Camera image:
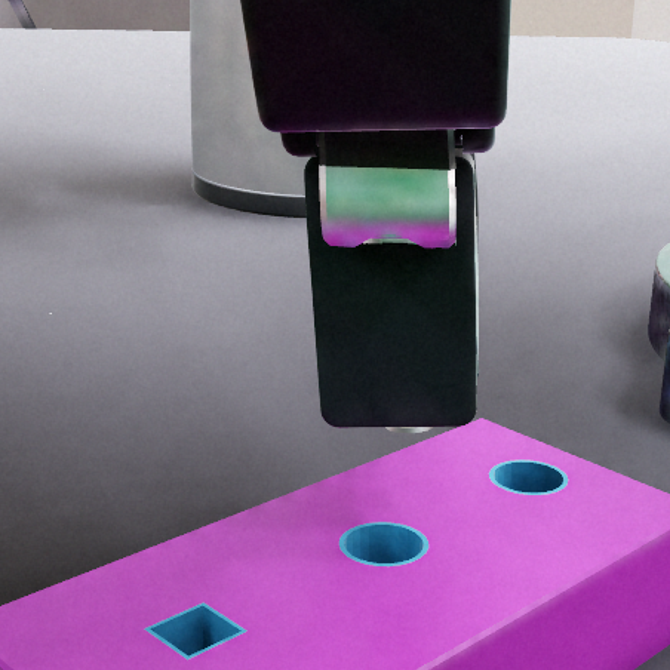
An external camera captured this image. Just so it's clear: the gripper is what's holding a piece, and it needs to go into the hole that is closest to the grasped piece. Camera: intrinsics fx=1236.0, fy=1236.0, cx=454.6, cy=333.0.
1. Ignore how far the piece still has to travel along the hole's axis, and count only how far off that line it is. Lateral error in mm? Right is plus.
3.2 mm
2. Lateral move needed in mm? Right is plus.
-3.2 mm
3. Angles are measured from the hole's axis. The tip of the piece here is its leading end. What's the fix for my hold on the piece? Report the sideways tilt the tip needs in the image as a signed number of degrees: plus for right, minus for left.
-5°
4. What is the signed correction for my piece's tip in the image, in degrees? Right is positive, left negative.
-5°
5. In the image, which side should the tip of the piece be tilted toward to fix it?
Left
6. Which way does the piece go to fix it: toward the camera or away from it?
Toward the camera, 6.5 mm.
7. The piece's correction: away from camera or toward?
Toward the camera.
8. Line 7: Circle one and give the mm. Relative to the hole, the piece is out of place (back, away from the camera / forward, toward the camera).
Back, away from the camera, 6.5 mm
